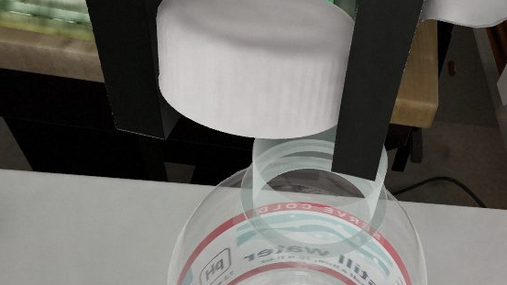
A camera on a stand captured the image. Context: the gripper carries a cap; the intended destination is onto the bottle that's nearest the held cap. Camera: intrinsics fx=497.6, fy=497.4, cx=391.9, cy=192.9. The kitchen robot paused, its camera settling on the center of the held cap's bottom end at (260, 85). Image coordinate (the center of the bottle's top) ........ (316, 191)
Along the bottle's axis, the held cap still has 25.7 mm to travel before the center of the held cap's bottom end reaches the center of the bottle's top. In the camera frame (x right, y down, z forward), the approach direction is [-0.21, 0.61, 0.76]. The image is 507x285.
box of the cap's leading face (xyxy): [158, 44, 351, 138]
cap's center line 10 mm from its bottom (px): (265, 20)
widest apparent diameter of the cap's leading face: 194 px
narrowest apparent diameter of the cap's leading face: 92 px
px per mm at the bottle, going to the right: 5.2
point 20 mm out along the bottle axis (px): (328, 116)
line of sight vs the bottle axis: 38°
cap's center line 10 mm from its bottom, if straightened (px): (261, 27)
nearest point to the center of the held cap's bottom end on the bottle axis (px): (332, 90)
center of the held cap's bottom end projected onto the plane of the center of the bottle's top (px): (259, 191)

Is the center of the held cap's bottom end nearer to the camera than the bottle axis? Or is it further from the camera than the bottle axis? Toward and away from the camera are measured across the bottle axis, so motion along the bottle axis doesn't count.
nearer

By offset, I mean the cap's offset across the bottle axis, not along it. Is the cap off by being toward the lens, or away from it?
Toward the lens, 1.1 mm.

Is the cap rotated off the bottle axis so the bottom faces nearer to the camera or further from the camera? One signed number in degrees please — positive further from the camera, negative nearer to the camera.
-12

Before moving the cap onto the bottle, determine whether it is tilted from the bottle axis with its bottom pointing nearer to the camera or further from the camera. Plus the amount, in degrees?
nearer, 12°
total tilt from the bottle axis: 12°
